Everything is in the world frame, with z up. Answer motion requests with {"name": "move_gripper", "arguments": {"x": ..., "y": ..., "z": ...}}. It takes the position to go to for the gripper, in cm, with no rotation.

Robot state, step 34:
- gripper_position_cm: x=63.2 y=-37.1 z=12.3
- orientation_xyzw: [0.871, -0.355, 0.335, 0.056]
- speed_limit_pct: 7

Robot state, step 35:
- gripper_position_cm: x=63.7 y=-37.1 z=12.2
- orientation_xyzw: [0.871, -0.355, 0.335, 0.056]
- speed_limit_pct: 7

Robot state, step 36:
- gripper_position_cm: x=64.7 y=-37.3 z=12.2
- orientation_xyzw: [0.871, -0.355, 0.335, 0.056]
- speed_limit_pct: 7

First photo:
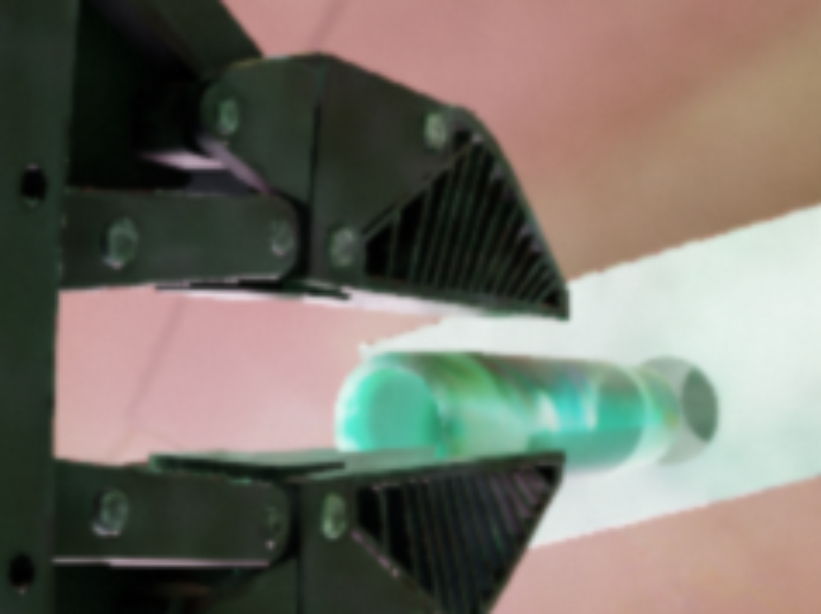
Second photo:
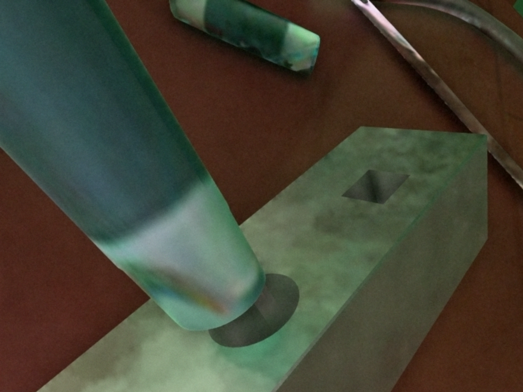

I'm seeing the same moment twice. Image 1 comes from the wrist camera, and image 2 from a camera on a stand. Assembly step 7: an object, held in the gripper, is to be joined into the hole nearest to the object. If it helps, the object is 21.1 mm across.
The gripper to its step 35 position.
{"name": "move_gripper", "arguments": {"x": 63.7, "y": -37.1, "z": 12.2}}

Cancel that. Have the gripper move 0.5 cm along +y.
{"name": "move_gripper", "arguments": {"x": 64.7, "y": -36.8, "z": 12.2}}

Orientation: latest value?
[0.871, -0.355, 0.335, 0.056]
